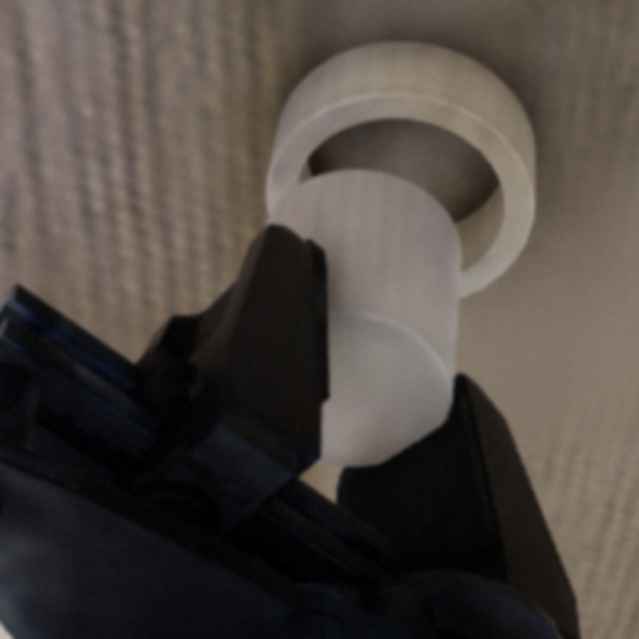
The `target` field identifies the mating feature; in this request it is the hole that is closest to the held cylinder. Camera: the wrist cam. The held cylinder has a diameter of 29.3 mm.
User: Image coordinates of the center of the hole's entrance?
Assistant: [399, 208]

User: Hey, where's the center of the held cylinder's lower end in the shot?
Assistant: [362, 249]

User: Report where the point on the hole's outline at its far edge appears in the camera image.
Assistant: [389, 287]

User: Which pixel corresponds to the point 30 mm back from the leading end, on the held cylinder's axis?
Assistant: [343, 389]

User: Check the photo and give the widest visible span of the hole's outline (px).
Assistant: 212 px

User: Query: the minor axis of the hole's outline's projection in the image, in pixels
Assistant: 167 px

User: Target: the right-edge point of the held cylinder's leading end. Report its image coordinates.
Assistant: [460, 262]

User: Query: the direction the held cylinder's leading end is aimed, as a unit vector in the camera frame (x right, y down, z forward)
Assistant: [0.05, -0.68, 0.73]

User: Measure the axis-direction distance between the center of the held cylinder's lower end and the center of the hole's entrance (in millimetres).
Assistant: 14 mm

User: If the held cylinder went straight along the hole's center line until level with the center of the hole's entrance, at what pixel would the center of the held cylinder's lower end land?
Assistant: [370, 192]

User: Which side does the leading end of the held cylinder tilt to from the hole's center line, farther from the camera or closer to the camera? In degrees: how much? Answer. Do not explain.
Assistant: farther, 1 deg

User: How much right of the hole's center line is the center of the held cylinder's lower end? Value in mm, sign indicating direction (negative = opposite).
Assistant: -5

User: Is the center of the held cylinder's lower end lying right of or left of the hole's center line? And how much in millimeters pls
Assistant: left, 5 mm

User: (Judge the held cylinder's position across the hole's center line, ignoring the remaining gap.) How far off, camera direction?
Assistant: 2 mm too close to the camera.

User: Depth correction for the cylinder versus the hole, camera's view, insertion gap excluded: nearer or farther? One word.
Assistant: farther
